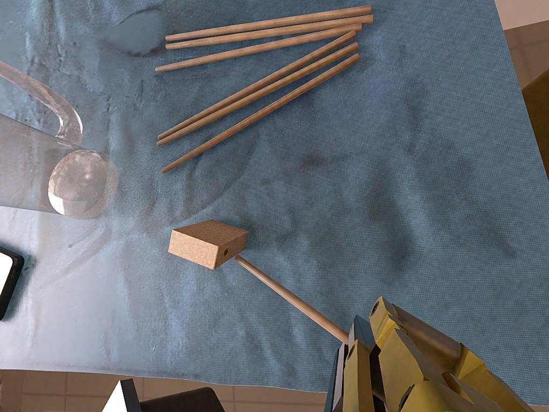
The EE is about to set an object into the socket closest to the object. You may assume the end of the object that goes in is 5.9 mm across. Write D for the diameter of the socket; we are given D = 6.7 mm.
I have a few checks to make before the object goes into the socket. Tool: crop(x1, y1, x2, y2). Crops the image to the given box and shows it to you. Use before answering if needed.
crop(190, 200, 290, 300)
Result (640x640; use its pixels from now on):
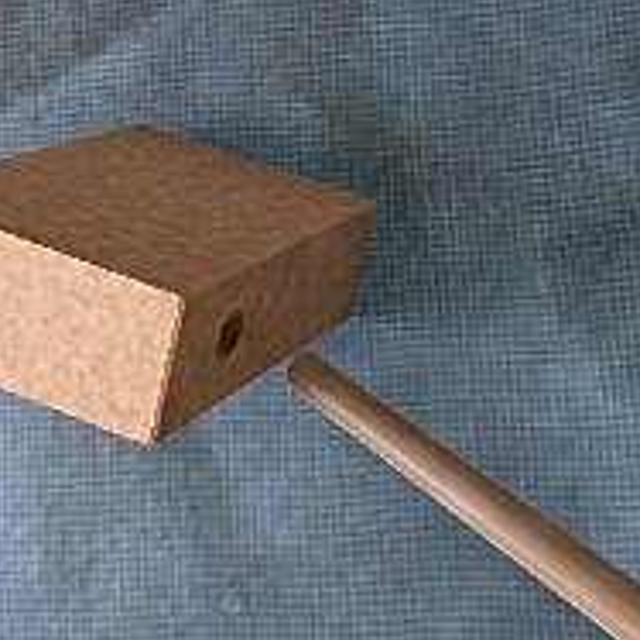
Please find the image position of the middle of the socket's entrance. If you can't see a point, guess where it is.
[230, 334]
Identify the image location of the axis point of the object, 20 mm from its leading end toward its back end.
[411, 449]
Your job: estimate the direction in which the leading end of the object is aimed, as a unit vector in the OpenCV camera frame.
[-0.78, -0.42, 0.47]
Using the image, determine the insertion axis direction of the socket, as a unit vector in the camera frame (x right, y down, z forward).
[-0.93, -0.27, 0.25]
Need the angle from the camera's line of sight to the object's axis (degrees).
61
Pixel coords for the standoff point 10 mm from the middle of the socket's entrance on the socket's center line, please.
[301, 361]
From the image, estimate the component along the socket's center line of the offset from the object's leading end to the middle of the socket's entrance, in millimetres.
6.7
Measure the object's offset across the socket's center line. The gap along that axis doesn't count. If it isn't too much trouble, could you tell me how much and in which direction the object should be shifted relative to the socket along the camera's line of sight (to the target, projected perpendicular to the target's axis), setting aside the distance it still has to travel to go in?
8.6 mm toward the camera
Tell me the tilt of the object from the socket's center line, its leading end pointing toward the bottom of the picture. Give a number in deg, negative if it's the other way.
-14
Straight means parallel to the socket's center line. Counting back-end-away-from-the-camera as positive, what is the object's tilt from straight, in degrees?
-11 degrees
